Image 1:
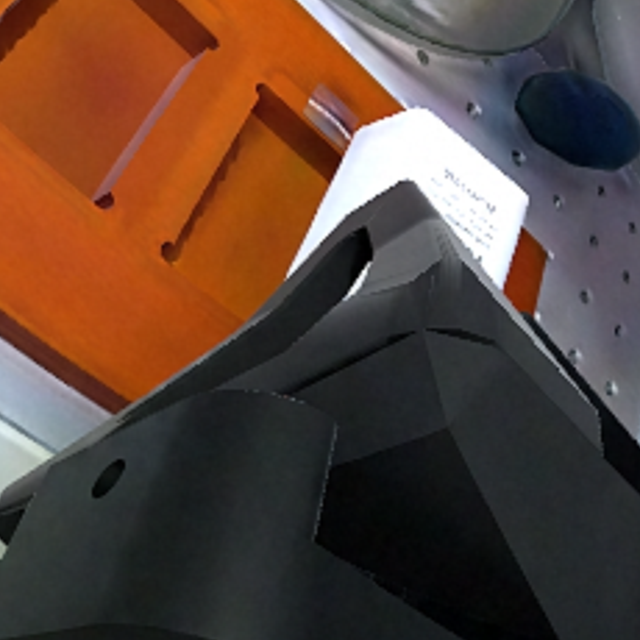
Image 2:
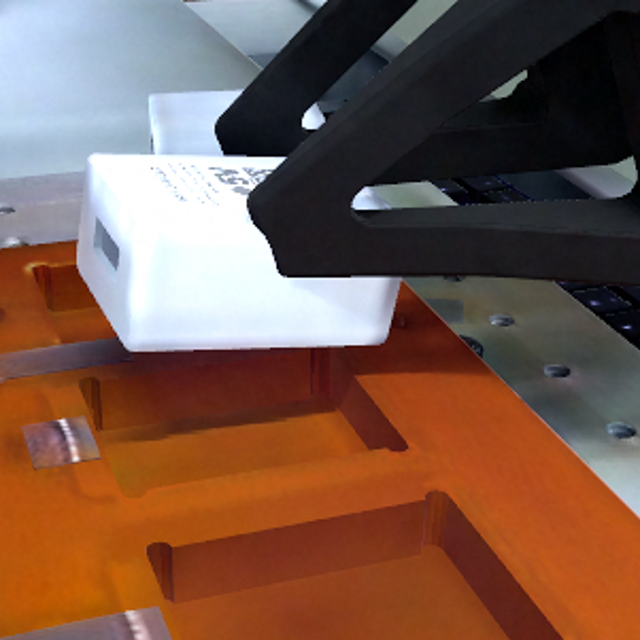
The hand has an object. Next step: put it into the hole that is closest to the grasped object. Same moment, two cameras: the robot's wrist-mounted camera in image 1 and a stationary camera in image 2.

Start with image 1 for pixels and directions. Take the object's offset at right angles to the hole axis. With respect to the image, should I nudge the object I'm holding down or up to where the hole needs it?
up

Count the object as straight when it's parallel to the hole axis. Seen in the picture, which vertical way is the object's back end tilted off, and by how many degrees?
Down, 5°

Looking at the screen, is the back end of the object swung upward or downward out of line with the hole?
downward

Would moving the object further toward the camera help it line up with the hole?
Yes

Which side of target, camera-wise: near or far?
Far.

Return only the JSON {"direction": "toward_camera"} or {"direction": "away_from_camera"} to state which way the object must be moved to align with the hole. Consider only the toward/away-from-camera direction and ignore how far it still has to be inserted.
{"direction": "toward_camera"}

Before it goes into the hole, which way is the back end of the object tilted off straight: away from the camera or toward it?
The back end is tilted 9° toward the camera.

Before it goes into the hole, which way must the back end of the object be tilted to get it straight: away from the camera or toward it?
The back end must be tilted 9° away from the camera.

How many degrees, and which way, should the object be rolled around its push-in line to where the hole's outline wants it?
4° clockwise.
